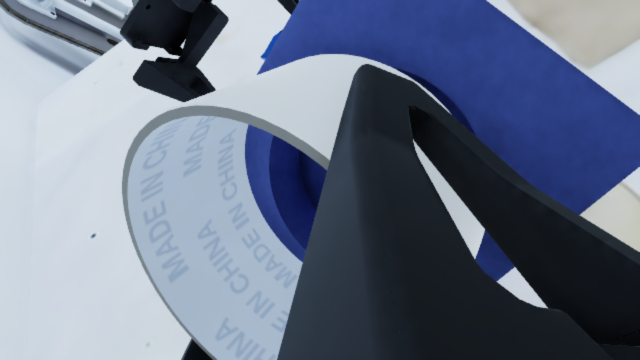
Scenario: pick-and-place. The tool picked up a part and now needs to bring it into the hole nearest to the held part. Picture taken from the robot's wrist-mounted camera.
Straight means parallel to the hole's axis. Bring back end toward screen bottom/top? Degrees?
Toward screen top, 12°
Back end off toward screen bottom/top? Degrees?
Toward screen bottom, 12°
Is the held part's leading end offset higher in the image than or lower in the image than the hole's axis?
higher
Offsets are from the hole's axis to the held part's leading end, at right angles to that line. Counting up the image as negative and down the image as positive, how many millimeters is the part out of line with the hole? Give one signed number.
-4 mm
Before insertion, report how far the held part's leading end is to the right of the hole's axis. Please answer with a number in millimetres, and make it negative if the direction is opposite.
+3
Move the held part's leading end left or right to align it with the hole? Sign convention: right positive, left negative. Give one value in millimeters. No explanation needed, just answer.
-3
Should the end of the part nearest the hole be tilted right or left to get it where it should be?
left
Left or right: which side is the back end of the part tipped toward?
Left
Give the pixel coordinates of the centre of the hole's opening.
(365, 180)
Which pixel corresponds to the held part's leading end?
(344, 191)
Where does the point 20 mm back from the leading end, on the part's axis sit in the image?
(310, 225)
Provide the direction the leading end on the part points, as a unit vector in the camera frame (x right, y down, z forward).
[0.50, -0.43, 0.75]
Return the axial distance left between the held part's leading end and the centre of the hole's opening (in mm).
30
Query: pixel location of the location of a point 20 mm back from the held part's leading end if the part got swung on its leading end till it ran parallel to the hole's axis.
(317, 212)
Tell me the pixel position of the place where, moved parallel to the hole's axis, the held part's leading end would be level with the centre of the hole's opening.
(373, 169)
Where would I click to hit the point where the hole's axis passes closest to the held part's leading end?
(335, 204)
